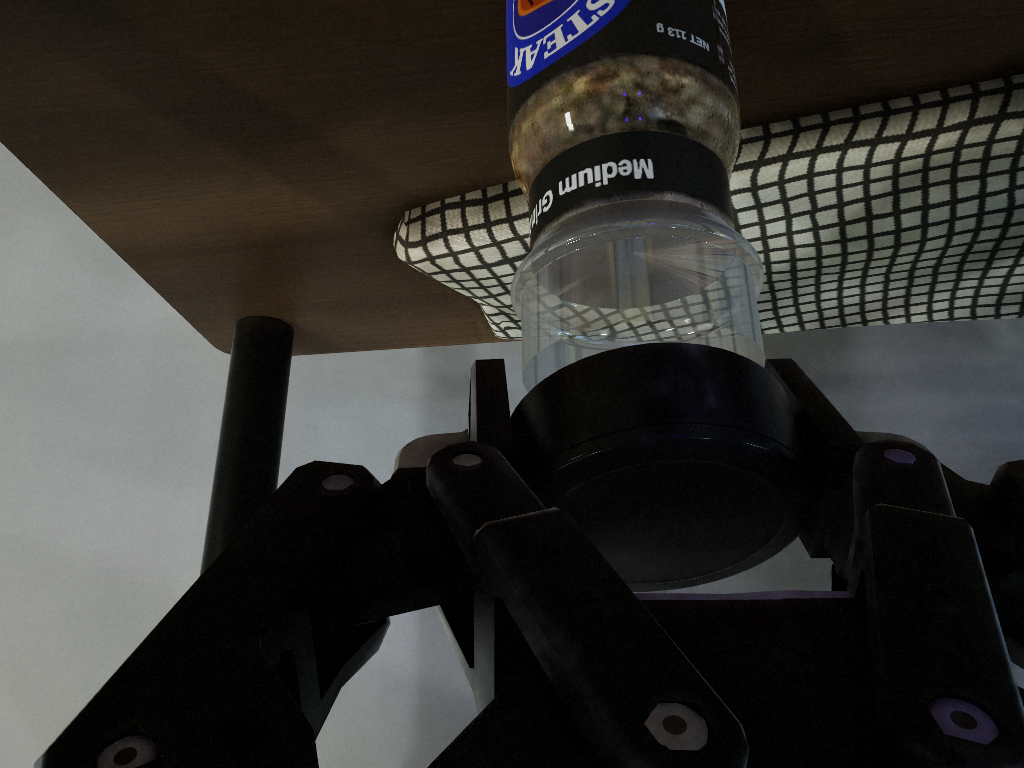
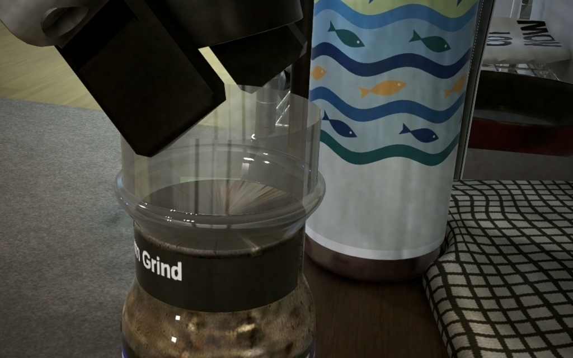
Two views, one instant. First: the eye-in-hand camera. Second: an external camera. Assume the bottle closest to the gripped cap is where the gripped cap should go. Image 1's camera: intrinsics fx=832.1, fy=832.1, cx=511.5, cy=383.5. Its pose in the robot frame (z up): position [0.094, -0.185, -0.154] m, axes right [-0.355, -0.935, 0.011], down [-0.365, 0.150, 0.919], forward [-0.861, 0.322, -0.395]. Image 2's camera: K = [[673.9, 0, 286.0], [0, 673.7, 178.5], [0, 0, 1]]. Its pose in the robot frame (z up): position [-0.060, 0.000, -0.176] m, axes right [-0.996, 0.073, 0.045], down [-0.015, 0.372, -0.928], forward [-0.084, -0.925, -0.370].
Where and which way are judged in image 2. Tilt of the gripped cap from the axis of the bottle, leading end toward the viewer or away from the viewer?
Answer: Toward
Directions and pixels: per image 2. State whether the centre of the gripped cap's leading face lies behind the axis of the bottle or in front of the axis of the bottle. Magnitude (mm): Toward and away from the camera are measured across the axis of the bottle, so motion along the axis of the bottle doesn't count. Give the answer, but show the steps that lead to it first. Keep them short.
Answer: Image 2: leading end at (193, 43), bottle at (221, 175)
Image 1: leading end at (645, 435), bottle at (635, 300)
Let g be the gap along the axis, d the offset away from image 2's camera, and s the offset to the right in image 2
s ≈ -6.7 mm
In image 2 it looks 30.5 mm out along the axis: 0.93 g + 0.37 d + 0.01 s = 30.5
In image 1 it looks -0.1 mm across the axis (right is positive): 0.98 d + 0.22 s = -0.1
Solving: g = 32.3 mm, d = 1.4 mm
Answer: 1.4 mm behind
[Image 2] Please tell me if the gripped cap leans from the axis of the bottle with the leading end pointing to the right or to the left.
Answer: Right
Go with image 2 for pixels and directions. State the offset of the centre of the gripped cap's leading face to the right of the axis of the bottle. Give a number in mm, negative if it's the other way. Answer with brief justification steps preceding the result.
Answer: Leading end at (193, 43), bottle at (221, 175)
Gap along the axis ≈ 32.3 mm
Pushed straight on, it lands at (194, 173)
Its miss has a component of 27.1 px to the left
Scale that way ≈ 4.06 px/mm
Offset = 27.1 / 4.06 = 6.7 mm
Answer: -6.7
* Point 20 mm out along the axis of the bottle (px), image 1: (642, 388)
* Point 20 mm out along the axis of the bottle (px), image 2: (222, 96)
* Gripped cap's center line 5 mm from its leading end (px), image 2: (187, 21)
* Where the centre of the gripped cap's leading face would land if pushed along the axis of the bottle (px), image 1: (633, 283)
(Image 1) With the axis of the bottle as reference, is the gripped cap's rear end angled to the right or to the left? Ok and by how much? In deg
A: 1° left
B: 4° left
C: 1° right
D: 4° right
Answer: D
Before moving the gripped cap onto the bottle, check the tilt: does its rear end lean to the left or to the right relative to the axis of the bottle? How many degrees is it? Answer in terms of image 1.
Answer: 4° right
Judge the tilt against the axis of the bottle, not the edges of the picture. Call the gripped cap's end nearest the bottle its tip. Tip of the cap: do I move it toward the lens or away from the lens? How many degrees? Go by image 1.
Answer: Toward the lens, 16°
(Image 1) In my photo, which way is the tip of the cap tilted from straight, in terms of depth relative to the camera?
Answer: Away from the camera
